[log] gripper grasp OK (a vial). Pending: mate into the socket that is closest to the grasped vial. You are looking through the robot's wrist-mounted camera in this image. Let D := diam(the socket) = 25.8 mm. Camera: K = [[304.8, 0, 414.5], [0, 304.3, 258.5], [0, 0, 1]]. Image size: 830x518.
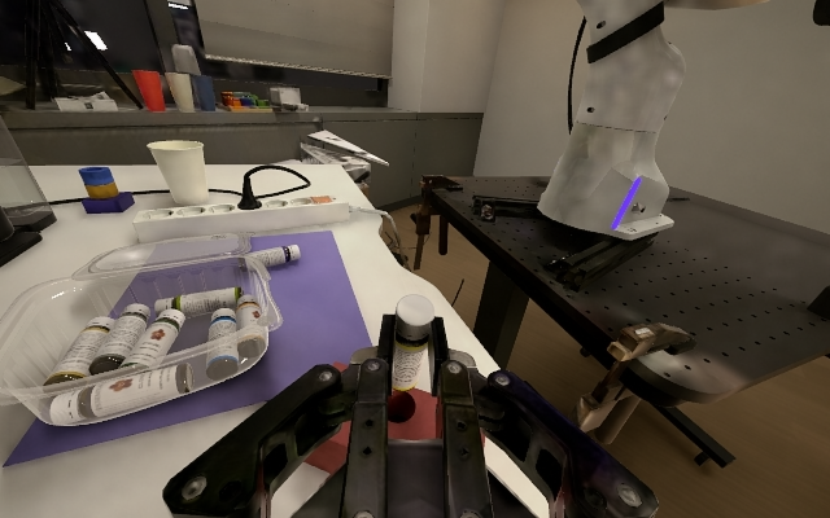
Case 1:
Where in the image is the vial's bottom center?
[401, 375]
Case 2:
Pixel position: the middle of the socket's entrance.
[398, 405]
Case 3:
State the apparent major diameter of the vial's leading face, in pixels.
33 px
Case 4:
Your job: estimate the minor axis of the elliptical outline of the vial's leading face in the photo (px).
32 px
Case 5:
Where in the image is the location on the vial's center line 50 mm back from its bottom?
[409, 337]
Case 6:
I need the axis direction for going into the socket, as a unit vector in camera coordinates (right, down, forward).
[-0.08, 0.87, 0.49]
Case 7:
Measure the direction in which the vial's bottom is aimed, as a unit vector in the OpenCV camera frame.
[-0.12, 0.72, 0.69]
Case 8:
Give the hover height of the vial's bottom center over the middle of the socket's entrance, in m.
0.020 m
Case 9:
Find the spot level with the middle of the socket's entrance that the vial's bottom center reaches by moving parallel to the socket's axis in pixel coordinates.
[400, 394]
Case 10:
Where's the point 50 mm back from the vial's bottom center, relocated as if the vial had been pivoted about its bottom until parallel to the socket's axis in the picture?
[406, 321]
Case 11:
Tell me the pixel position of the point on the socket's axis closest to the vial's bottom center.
[399, 387]
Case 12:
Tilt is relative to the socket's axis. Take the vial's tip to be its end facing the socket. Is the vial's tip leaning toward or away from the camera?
It's leaning away from the camera.
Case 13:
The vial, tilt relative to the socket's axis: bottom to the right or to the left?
left
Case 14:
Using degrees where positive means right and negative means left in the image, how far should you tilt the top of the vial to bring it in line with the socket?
-3°
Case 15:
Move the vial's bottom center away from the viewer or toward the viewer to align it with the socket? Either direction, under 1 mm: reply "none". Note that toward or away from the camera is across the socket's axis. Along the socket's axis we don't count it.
toward
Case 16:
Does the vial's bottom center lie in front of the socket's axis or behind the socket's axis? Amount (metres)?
behind, 0.010 m
